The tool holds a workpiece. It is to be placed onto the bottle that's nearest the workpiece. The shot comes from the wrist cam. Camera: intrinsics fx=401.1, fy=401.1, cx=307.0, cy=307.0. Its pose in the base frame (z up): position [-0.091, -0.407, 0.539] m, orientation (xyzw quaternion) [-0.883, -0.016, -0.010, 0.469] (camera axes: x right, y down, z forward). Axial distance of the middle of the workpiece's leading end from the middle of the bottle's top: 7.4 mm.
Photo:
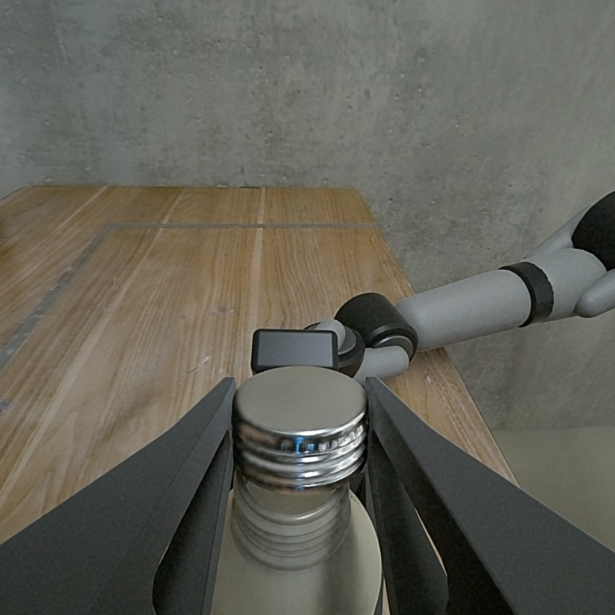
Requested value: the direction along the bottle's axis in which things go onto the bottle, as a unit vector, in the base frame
[0.00, 0.00, -1.00]
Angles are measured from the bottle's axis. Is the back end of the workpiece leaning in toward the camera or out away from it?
away
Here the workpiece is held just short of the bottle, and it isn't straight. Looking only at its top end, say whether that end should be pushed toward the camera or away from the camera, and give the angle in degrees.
Toward the camera, 17°
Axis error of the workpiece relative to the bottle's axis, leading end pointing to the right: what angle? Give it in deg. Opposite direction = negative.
1
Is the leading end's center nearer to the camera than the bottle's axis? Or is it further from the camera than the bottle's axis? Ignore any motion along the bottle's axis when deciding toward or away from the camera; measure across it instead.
further
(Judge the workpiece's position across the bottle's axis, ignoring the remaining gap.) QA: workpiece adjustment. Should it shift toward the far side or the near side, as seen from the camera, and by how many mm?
Near side, 1.0 mm
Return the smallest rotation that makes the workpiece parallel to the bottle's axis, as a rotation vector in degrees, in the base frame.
[17, 2, 0]
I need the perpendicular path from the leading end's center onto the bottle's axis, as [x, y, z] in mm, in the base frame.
[-2.2, -1.1, 0.0]
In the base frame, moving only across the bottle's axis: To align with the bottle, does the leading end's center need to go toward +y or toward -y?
-y
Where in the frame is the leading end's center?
[300, 446]
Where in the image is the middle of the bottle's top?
[292, 464]
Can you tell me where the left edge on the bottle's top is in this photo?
[235, 463]
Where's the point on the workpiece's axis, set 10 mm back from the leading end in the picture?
[300, 415]
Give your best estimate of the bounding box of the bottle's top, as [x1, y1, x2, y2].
[235, 420, 348, 520]
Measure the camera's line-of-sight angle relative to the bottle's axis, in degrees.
35
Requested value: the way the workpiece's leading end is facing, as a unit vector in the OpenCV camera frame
[-0.01, 0.96, 0.29]
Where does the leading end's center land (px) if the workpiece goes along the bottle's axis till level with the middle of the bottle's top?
[299, 461]
